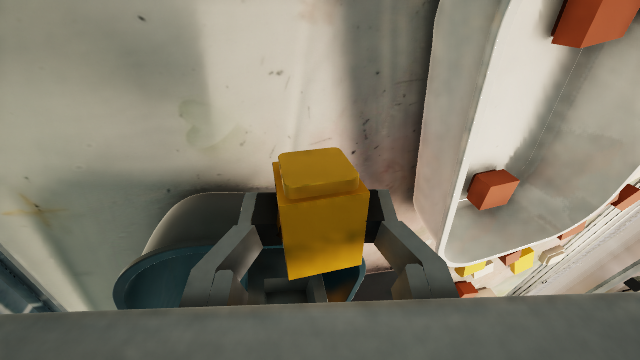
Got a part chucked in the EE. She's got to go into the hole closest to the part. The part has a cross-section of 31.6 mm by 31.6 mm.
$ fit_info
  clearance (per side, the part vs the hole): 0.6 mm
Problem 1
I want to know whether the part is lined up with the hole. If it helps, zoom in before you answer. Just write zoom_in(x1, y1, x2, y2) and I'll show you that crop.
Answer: zoom_in(160, 50, 470, 360)
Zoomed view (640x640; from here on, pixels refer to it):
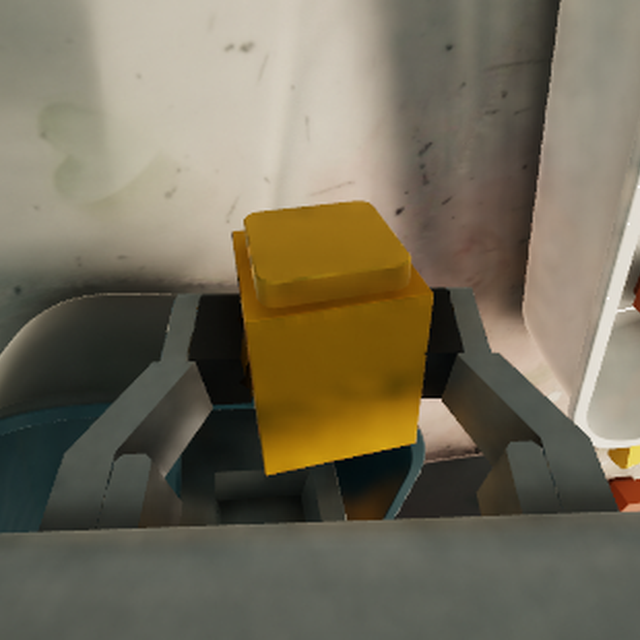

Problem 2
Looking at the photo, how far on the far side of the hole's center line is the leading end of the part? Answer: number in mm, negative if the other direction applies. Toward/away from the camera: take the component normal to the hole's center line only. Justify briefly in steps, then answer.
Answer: Leading end at (325, 401), hole at (269, 517)
Gap along the axis ≈ 64.3 mm
Pushed straight in, it lands at (276, 539)
Its miss has a component of 17.8 px toward the camera
Scale that way ≈ 3.27 px/mm
Offset = 17.8 / 3.27 = 5.4 mm
So: -5.4

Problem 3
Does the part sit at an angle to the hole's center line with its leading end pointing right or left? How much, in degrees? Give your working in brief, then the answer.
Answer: Leading end at (325, 401)
30 mm back along its center line: (322, 294)
If it were straight, that would be at (360, 302)
The difference has a component of 38.4 px left
At about 5.11 px/mm, that's 38.4 / 5.11 = 7.5 mm
Its tail end leans asin(7.5 / 30) = 14° that way, so its leading end points right
So: right, 14°

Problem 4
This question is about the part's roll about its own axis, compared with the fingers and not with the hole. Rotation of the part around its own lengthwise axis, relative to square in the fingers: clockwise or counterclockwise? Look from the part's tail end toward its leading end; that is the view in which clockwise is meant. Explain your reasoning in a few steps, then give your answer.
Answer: Across its leading end, its midline runs from (256, 414) to (390, 389)
Square in the fingers, that would run from (256, 403) to (394, 399)
So it's rolled about 12° counterclockwise
So: counterclockwise

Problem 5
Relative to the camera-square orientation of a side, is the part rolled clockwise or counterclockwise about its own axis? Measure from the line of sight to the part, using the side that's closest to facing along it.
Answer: counterclockwise
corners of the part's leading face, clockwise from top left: (249, 366), (370, 345), (416, 443), (265, 476)
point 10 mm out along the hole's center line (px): (275, 500)
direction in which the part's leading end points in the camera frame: [0.01, 0.85, 0.53]
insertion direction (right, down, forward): [-0.24, 0.80, 0.56]
